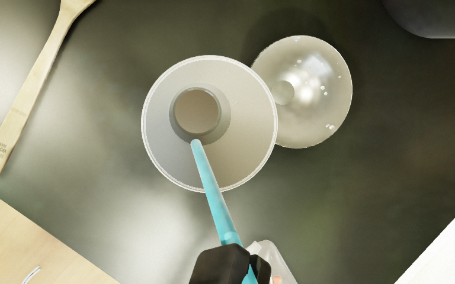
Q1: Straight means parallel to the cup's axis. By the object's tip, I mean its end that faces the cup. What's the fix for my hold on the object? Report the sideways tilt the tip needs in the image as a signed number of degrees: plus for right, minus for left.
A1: 3°
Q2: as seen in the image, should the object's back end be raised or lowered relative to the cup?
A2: it should be raised.
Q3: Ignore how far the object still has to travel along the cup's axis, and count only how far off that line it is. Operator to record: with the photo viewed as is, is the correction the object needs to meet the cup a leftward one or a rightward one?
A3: Rightward
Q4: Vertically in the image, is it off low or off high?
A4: Low
